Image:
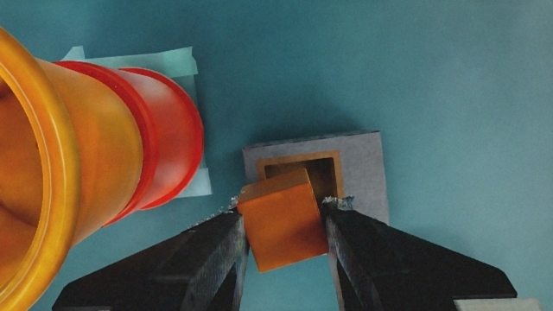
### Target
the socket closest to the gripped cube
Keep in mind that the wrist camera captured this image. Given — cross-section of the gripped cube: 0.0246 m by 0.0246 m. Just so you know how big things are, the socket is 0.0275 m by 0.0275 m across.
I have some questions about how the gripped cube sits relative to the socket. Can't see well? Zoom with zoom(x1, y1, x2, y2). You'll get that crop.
zoom(170, 60, 390, 280)
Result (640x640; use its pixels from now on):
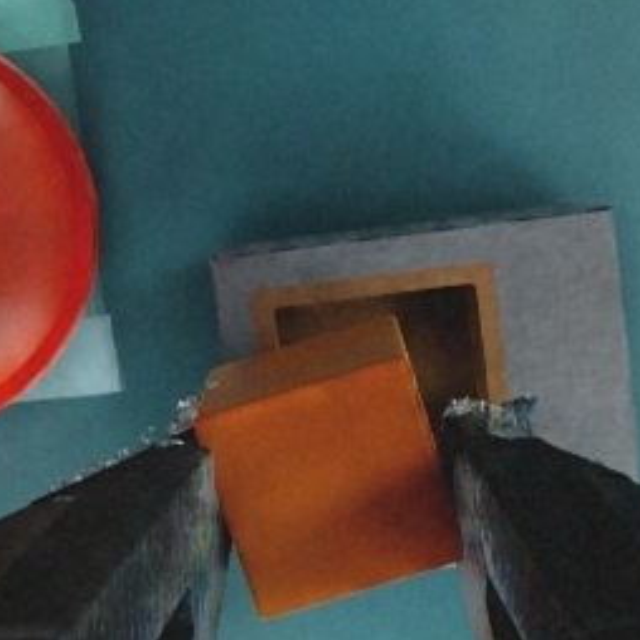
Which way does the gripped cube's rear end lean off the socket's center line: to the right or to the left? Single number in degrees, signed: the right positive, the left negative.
-1
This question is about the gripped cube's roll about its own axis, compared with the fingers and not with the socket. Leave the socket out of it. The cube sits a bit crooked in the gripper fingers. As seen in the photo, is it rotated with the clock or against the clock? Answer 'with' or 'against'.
against
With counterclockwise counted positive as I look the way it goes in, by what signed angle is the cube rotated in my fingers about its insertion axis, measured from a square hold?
15°
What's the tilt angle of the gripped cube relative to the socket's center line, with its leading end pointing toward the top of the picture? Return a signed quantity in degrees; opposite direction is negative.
+5
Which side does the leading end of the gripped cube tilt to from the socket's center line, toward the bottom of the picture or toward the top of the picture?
Up
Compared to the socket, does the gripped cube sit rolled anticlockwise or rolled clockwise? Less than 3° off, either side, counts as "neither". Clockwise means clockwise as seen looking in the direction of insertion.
Anticlockwise
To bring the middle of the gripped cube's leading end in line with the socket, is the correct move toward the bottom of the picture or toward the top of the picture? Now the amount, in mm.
3.0 mm up
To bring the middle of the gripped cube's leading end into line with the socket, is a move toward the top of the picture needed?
Yes
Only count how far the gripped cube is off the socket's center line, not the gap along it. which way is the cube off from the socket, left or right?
left
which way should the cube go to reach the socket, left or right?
right
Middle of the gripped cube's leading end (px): (330, 429)
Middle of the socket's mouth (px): (385, 397)
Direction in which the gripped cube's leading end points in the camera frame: [0.01, -0.16, 0.99]
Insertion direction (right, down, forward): [-0.01, -0.07, 1.00]
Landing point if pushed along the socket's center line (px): (329, 418)
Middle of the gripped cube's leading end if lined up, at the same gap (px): (389, 406)
